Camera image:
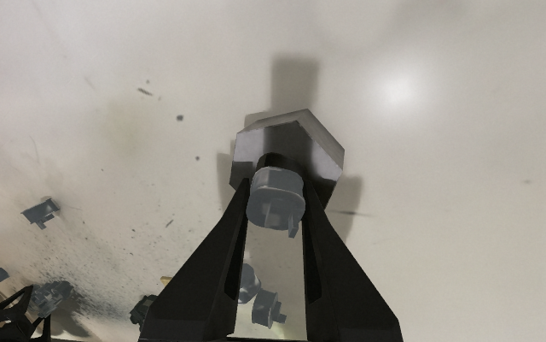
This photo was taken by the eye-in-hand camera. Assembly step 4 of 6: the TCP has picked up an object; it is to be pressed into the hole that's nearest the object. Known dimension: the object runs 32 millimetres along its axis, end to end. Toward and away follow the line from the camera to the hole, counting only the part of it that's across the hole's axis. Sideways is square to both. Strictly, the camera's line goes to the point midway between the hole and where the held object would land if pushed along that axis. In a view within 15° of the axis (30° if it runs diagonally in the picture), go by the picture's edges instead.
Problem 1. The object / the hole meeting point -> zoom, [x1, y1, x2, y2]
[210, 100, 350, 240]
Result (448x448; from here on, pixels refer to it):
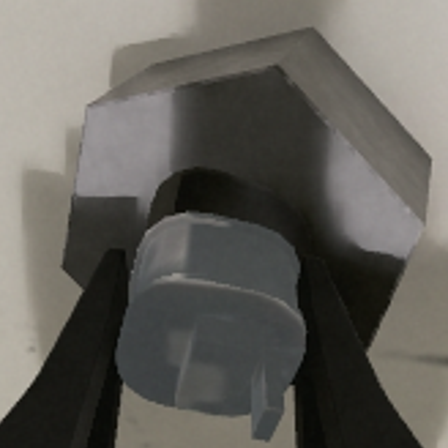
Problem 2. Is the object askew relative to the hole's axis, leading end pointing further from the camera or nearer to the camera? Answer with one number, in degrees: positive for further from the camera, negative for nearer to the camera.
-1
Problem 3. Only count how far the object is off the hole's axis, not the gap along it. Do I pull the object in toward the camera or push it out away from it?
Pull it in toward the camera, 3.5 mm.
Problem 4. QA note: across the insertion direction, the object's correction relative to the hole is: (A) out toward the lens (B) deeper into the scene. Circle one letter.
A
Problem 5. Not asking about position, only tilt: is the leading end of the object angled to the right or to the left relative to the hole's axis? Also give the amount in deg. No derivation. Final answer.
left, 18°
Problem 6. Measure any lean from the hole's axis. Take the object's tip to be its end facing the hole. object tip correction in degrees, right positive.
18
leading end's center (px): [212, 281]
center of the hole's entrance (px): [223, 250]
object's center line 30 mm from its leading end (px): [207, 401]
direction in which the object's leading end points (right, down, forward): [0.04, -0.57, 0.82]
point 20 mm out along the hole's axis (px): [190, 302]
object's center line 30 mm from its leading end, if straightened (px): [156, 374]
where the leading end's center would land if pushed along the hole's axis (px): [222, 266]
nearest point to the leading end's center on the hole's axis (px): [213, 264]
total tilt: 18°
